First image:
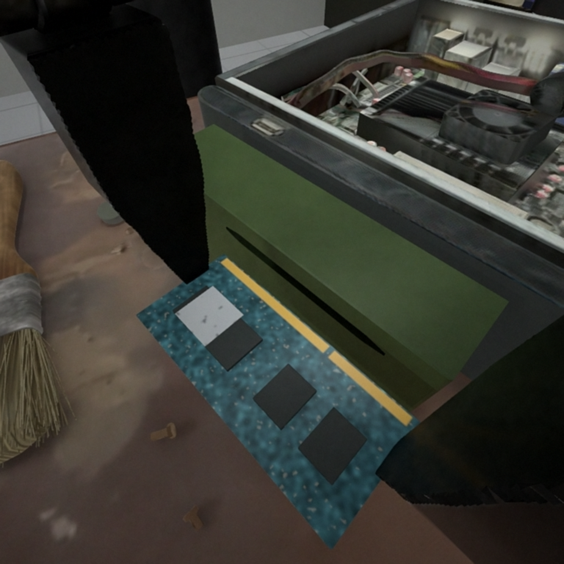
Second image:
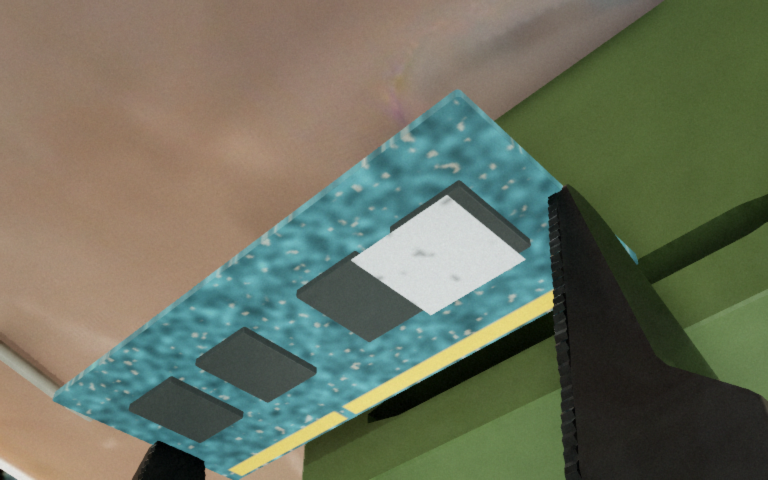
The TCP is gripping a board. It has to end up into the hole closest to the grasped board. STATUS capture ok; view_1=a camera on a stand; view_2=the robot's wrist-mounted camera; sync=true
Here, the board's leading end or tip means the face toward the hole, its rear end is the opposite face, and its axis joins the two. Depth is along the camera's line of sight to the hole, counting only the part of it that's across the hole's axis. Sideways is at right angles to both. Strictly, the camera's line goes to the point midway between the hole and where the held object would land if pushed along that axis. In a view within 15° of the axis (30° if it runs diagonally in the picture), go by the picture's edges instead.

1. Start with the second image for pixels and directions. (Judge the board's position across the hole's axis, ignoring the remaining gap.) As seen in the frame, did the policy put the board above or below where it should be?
Below

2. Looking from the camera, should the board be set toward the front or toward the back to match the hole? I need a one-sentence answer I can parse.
It should be set toward the front.

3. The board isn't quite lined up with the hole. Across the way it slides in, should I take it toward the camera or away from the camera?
toward
